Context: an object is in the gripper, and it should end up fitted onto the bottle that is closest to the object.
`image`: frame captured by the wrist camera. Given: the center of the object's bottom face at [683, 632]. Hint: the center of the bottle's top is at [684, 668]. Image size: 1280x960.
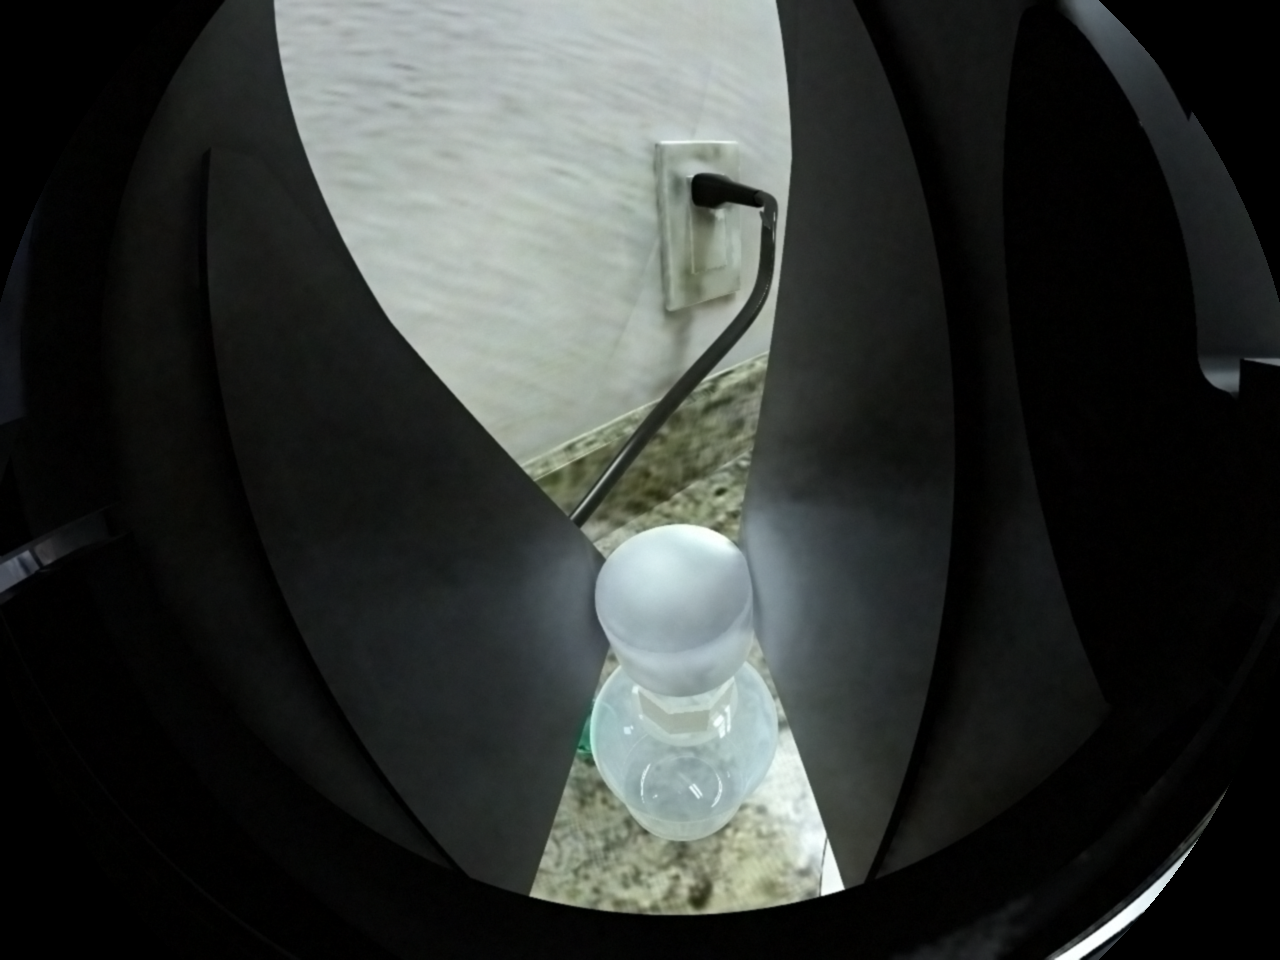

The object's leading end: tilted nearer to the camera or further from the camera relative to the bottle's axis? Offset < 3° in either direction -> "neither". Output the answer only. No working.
neither

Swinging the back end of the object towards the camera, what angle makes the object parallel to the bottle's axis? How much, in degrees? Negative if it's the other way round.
-0.8

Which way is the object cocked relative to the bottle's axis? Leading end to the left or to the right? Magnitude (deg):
6.1° right

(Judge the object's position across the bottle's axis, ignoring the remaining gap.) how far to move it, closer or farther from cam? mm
closer, 2 mm

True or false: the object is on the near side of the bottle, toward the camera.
False
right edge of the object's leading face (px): [753, 626]
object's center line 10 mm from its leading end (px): [677, 607]
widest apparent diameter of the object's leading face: 140 px
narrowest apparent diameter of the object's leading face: 119 px
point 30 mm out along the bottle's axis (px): [683, 595]
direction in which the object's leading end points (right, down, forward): [0.19, 0.74, 0.65]
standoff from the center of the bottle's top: 14 mm
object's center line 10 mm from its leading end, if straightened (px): [682, 606]
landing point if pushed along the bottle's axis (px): [683, 662]
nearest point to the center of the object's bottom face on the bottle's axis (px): [684, 639]
